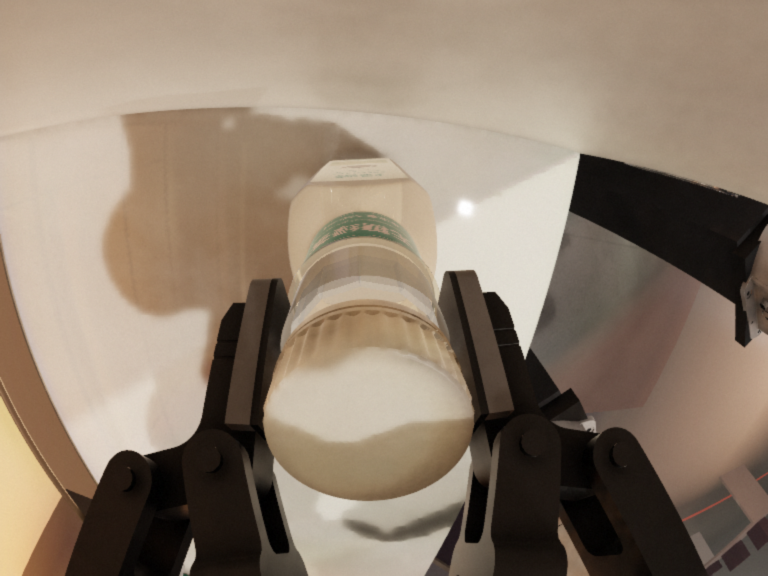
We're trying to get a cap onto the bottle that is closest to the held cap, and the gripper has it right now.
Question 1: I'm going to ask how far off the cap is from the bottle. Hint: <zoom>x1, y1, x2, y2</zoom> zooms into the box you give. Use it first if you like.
<zoom>230, 210, 530, 510</zoom>
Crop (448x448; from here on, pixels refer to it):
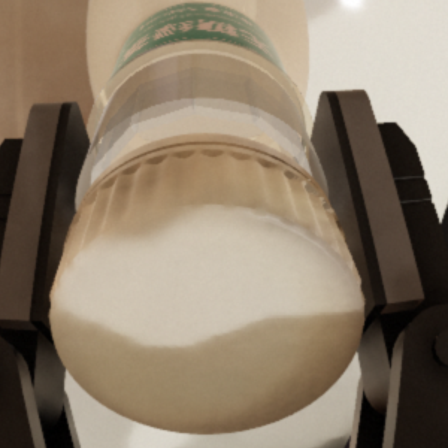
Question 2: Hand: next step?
Tilt the cap's back end 5 deg away from the camera, pivoting on its leading end. Shift the cap 5.9 mm toward the camera. Then push it straight on.
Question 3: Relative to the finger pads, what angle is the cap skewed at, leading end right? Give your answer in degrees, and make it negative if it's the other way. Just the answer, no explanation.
0
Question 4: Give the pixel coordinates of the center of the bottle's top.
(203, 213)
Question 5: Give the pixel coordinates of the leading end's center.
(205, 258)
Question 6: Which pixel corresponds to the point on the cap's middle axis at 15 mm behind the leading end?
(207, 322)
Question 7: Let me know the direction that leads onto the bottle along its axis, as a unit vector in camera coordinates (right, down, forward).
[-0.06, -0.41, 0.91]
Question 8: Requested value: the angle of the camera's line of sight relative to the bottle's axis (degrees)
35 deg
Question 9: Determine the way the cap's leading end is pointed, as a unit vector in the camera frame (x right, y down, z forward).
[-0.06, -0.33, 0.94]
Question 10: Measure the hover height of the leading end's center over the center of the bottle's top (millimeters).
3.5 mm
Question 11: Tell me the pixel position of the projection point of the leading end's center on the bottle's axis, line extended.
(203, 227)
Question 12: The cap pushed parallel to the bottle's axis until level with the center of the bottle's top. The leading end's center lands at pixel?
(205, 244)
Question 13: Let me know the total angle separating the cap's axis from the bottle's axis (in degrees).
5 deg
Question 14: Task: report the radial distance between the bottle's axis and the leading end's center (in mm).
5.9 mm
